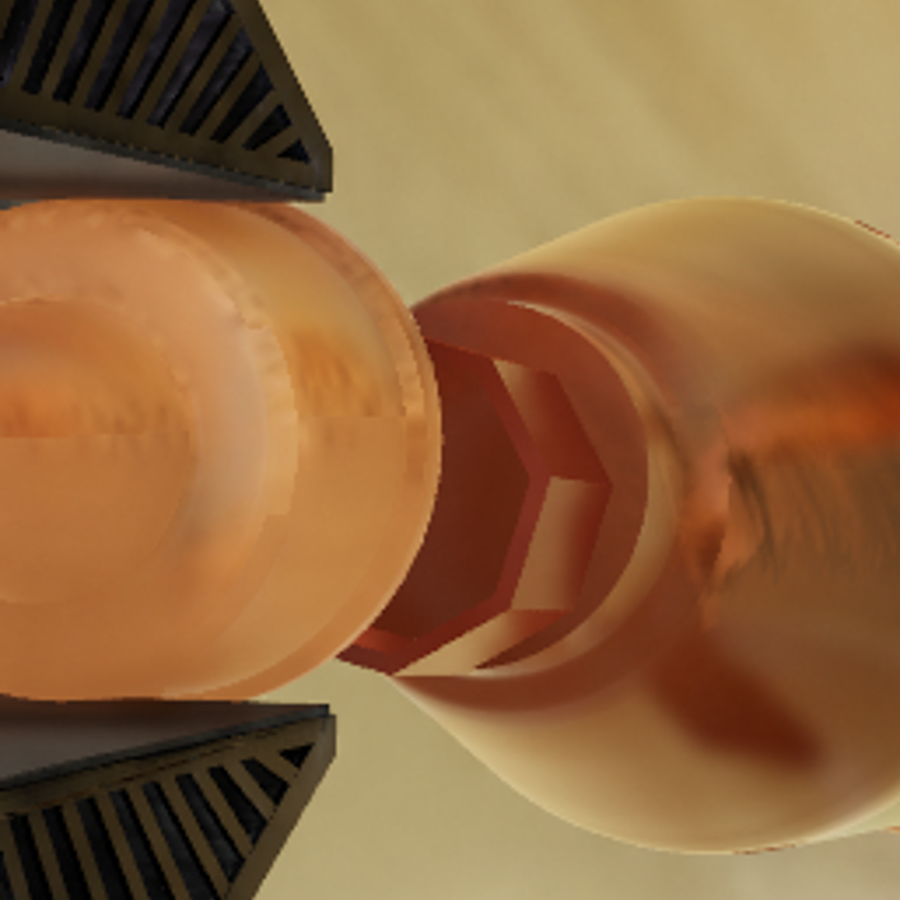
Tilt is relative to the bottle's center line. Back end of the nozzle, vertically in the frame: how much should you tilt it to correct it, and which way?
4°, up

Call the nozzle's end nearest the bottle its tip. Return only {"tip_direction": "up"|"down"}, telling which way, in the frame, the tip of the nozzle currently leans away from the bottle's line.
{"tip_direction": "up"}

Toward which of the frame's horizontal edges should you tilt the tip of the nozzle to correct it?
Toward the bottom edge

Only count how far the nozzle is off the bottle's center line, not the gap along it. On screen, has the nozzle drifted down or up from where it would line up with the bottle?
Up

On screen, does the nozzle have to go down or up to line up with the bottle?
Down

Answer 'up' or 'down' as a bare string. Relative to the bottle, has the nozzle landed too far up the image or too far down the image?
up
